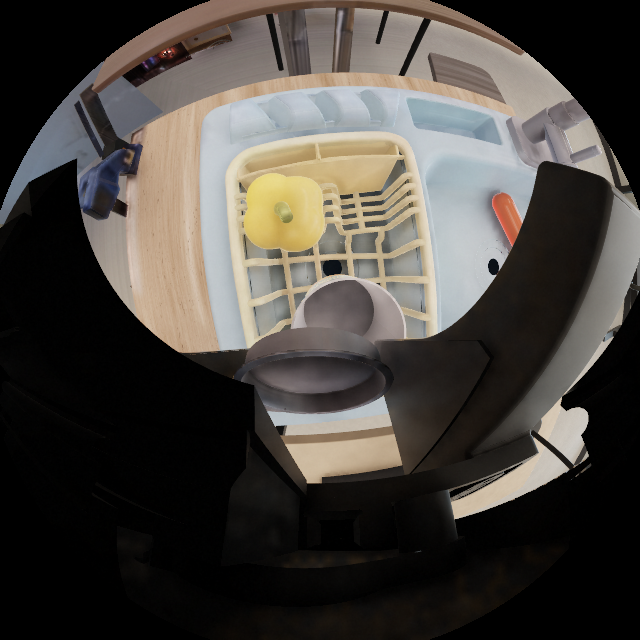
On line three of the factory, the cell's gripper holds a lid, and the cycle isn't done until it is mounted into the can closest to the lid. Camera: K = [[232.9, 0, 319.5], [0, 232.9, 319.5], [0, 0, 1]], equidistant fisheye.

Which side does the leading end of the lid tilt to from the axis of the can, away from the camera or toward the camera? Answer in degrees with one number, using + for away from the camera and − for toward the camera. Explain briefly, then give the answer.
If it were straight, the lid would be seen about 24° from end-on
It's seen about 62° from end-on
Its rear end leans 62 - 24 = 38° away from the camera, so its leading end points toward the camera
So: -38
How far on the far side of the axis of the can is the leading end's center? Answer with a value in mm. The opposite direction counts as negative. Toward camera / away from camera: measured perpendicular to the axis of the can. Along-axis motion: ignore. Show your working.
Leading end at x=313, y=367, can at x=349, y=337
Gap along the axis ≈ 21.4 mm
Pushed straight in, it lands at x=314, y=351
Its miss has a component of 8.2 px away from the camera
Scale that way ≈ 1.82 px/mm
Offset = 8.2 / 1.82 = 4.5 mm
So: 4.5
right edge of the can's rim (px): x=404, y=328
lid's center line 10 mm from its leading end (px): x=313, y=388
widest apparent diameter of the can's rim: 113 px
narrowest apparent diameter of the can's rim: 107 px
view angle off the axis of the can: 18°
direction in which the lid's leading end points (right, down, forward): [-0.03, -0.77, 0.63]
